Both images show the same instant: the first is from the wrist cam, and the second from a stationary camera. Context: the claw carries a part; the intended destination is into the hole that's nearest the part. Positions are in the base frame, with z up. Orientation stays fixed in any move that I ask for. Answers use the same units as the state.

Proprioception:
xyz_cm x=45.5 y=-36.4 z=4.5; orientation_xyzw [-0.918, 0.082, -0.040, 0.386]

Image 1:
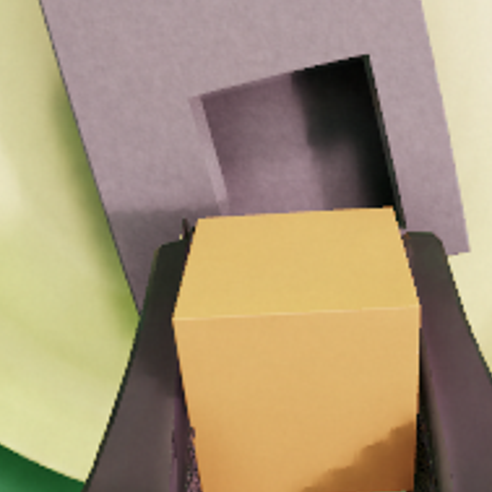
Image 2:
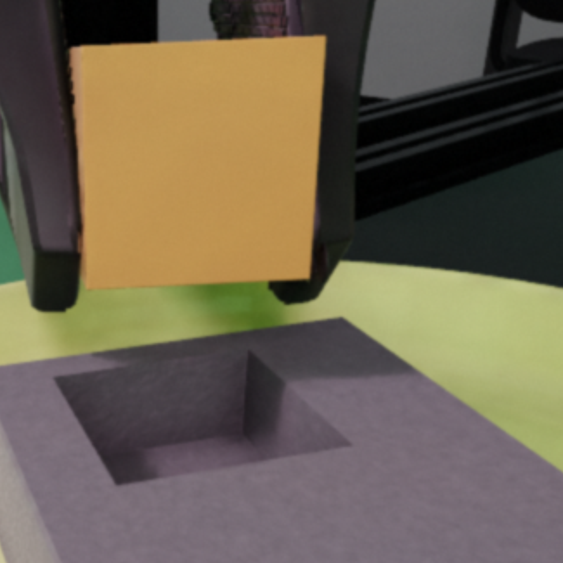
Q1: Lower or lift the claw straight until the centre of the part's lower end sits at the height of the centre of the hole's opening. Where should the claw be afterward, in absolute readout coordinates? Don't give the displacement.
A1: x=45.5 y=-36.4 z=3.1
